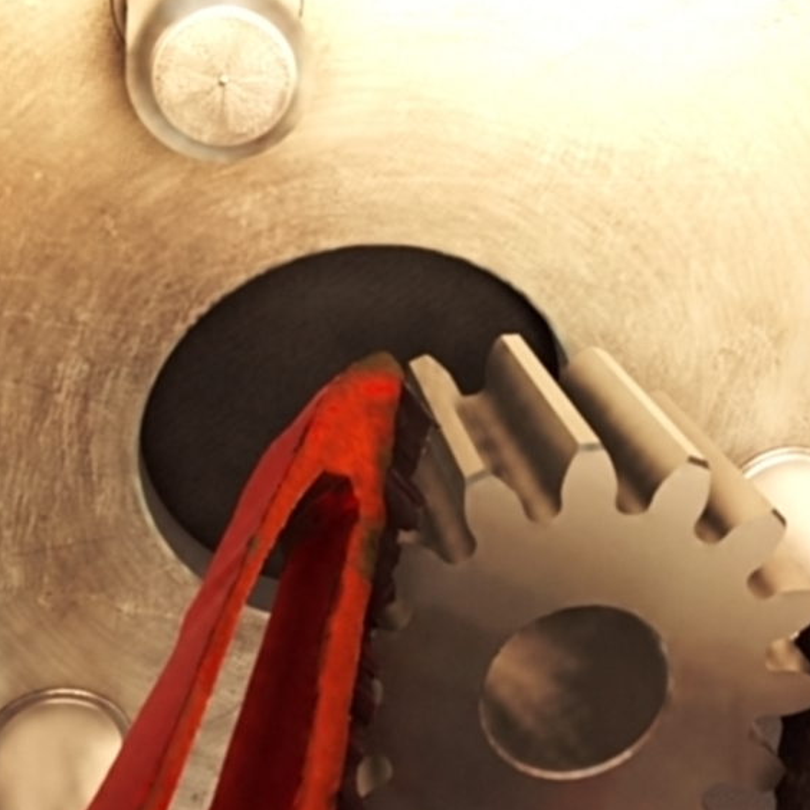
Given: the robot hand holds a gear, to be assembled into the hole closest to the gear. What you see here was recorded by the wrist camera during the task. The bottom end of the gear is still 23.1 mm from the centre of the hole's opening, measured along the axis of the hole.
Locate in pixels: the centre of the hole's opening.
(365, 450)
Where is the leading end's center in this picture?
(501, 539)
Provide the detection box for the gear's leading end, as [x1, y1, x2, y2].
[283, 333, 706, 726]
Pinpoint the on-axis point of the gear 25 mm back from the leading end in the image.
(576, 690)
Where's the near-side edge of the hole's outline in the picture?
(295, 260)
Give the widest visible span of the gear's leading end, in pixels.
433 px
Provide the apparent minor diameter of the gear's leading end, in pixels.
376 px
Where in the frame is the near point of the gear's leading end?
(437, 347)
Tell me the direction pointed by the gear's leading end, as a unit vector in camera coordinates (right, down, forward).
[-0.17, -0.30, 0.94]
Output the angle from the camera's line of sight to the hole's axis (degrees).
35°
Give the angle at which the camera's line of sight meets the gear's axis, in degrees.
31°
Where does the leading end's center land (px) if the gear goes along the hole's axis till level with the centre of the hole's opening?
(450, 415)
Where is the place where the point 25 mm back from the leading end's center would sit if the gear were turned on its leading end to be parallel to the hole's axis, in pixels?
(578, 730)
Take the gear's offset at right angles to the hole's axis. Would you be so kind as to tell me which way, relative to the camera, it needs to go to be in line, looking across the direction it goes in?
Away from the camera
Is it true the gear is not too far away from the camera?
Yes
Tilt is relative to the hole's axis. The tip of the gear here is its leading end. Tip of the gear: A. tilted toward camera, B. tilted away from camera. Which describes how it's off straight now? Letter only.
B
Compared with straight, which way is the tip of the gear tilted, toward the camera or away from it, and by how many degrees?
Away from the camera, 9°
